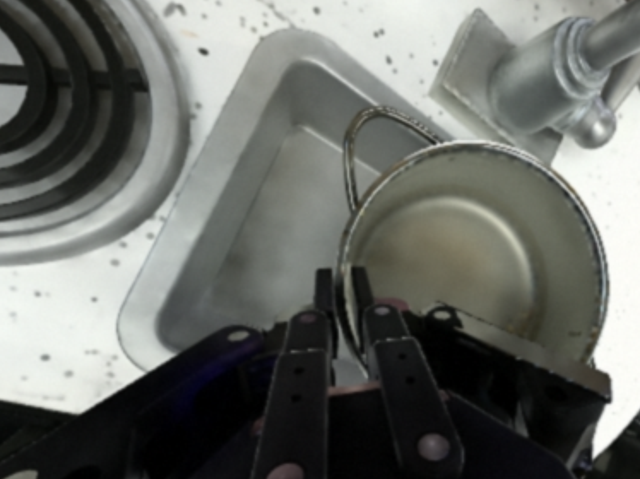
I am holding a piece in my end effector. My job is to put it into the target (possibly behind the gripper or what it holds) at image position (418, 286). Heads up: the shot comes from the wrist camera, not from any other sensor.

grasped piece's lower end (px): (447, 288)
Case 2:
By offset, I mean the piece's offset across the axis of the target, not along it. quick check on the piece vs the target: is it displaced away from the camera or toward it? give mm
away from the camera, 13.7 mm
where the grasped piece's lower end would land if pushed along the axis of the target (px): (438, 286)
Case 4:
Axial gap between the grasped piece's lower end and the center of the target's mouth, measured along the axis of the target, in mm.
Unclear from this far: roughly 1 to 25 mm. A closer look would help.
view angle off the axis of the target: 24 degrees
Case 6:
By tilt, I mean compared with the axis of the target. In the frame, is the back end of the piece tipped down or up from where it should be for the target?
up
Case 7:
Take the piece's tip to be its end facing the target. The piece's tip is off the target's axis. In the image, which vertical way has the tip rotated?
Down
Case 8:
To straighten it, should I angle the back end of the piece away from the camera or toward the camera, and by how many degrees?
Away from the camera, 13 degrees
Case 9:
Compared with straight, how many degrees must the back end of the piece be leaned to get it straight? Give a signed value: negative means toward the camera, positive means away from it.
+13°
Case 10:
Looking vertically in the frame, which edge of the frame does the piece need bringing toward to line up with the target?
The bottom edge
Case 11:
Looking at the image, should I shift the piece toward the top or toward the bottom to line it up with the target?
Shift it toward the bottom of the image.
